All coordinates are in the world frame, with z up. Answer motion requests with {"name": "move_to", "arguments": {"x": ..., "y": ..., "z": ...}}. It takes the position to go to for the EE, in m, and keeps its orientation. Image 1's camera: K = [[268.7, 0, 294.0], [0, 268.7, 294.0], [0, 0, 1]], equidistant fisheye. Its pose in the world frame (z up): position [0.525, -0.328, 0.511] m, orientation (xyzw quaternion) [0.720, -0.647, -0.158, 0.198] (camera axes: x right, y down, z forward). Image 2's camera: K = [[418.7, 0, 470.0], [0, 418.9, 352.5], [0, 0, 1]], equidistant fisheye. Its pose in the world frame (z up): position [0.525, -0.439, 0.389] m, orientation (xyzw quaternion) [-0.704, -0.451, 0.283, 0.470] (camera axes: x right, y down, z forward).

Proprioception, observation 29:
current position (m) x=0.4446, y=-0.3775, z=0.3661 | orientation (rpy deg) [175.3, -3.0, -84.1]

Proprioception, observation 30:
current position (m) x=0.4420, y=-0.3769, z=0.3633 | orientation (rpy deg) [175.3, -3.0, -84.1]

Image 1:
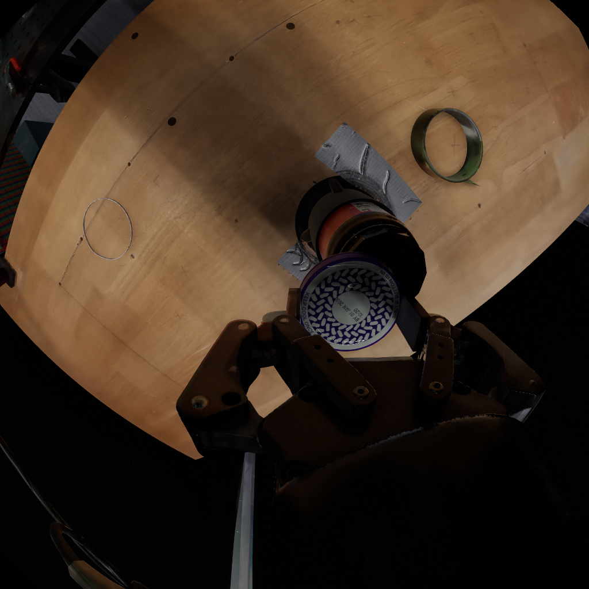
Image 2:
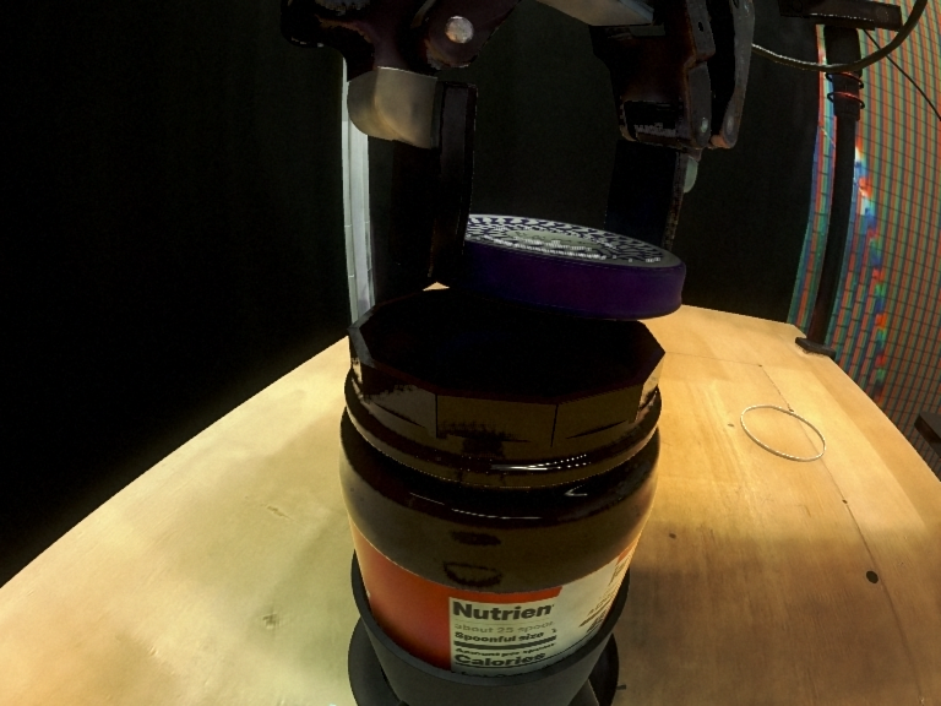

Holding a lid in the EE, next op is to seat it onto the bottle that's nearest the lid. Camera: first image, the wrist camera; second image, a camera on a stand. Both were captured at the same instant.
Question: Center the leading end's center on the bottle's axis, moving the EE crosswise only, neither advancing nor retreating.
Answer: {"name": "move_to", "arguments": {"x": 0.4602, "y": -0.3994, "z": 0.3633}}
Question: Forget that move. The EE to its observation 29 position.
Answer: {"name": "move_to", "arguments": {"x": 0.4446, "y": -0.3775, "z": 0.3661}}
